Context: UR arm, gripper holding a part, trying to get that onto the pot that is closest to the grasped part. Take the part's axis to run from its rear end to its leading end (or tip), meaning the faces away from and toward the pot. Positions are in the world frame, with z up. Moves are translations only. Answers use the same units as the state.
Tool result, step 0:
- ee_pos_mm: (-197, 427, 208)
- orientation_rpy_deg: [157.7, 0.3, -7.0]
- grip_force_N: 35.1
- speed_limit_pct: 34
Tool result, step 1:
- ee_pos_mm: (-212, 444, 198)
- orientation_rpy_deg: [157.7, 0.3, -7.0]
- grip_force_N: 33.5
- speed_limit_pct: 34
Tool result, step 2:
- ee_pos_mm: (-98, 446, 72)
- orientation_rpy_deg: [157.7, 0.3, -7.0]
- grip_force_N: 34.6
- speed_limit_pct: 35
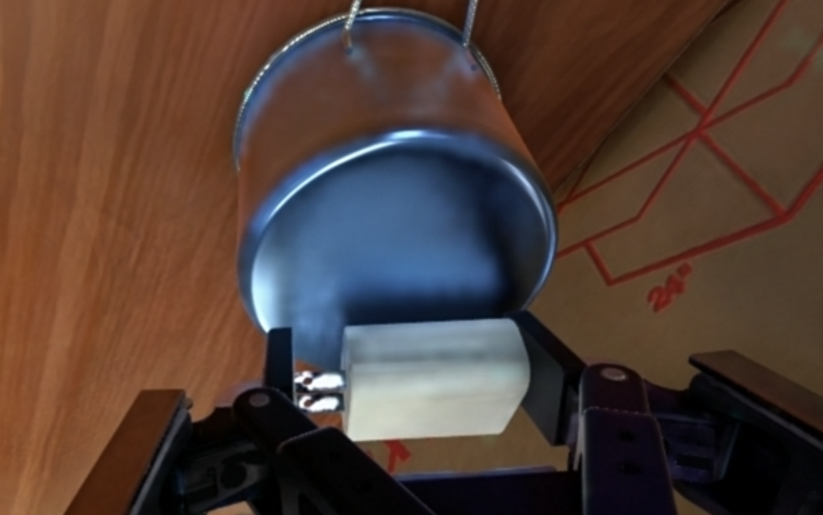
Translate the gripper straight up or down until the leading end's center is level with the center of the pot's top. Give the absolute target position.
(-98, 446, 69)
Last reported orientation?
[157.7, 0.3, -7.0]
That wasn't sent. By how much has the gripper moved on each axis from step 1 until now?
(114, 2, -126)
